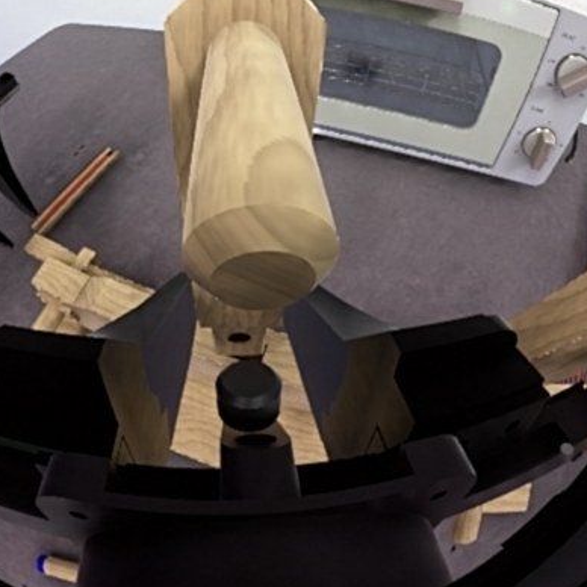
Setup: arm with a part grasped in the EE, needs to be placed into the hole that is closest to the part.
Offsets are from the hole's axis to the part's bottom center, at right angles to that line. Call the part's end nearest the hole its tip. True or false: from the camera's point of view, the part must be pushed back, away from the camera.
True
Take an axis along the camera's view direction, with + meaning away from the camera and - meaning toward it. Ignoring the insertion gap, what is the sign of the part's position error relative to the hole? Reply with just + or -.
-
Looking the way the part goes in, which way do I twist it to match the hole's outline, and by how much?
Clockwise, 22°
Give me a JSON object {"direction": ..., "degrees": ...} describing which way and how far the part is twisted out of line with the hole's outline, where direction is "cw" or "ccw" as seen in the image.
{"direction": "ccw", "degrees": 22}
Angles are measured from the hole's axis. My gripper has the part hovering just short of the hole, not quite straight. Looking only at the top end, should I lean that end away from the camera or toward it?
Toward the camera.
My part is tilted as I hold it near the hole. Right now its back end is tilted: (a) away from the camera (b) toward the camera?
a
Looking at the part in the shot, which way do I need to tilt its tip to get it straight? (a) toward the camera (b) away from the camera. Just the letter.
b
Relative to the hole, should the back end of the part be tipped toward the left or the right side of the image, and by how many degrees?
Toward the left side, 5 degrees
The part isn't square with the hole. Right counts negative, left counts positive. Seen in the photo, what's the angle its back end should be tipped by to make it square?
5°
